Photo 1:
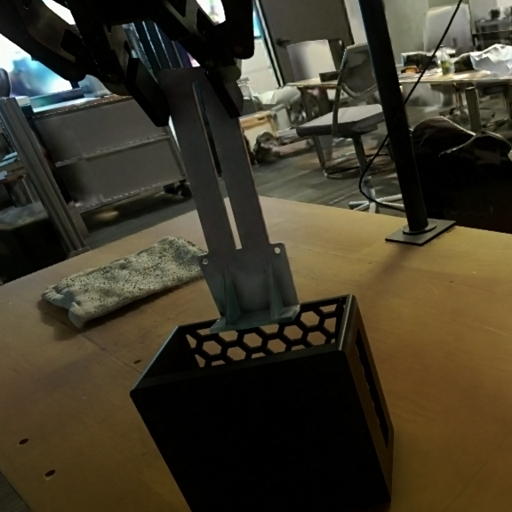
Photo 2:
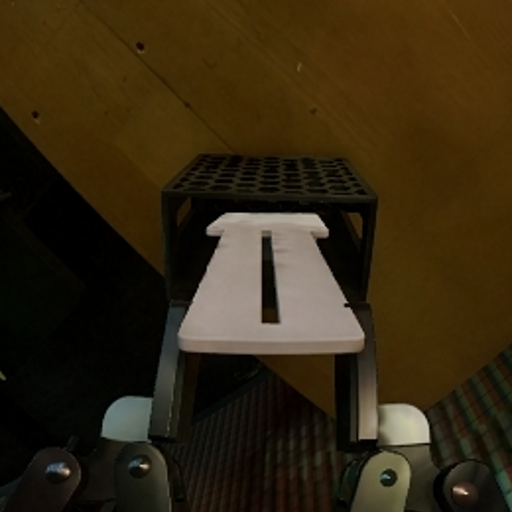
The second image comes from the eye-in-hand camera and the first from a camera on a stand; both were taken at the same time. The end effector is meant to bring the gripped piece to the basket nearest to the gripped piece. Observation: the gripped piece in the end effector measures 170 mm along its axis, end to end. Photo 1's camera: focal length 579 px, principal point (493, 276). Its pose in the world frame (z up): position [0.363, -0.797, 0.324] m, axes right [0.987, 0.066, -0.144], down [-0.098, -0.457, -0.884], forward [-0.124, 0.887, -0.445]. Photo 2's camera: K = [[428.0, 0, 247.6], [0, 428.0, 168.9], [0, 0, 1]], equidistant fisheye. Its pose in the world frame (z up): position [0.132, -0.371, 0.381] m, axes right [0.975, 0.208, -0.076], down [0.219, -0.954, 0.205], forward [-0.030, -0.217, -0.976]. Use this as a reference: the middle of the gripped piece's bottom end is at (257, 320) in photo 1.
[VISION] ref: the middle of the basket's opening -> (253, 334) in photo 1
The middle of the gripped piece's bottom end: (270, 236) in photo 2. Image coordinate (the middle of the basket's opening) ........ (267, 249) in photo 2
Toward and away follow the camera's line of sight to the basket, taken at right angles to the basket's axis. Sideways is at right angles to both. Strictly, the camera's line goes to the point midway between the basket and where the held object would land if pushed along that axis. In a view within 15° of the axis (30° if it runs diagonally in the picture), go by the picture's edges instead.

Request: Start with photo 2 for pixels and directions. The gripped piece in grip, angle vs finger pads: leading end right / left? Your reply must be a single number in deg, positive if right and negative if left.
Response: -1
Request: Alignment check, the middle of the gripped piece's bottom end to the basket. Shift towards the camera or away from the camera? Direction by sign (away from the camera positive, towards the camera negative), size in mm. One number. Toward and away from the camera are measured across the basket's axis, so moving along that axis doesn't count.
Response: 11
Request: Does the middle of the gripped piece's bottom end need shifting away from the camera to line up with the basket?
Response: Yes
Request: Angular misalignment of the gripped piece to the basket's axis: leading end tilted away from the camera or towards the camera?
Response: Away
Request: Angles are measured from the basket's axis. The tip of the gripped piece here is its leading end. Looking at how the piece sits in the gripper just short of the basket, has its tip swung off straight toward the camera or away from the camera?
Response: Its tip has swung 10° away from the camera.
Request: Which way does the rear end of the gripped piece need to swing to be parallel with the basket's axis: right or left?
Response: Left
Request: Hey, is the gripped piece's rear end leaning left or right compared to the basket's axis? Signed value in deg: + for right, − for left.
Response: 2
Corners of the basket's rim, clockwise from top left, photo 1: (178, 327), (347, 296), (337, 341), (142, 379)
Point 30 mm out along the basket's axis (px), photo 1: (238, 296)
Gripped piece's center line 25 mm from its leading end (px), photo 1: (249, 287)
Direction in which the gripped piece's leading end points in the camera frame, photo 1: [0.12, 0.95, 0.29]
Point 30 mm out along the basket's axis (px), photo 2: (265, 270)
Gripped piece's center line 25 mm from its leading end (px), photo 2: (272, 245)
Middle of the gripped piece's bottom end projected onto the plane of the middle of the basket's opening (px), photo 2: (271, 233)
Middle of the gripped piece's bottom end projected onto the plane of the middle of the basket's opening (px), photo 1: (259, 326)
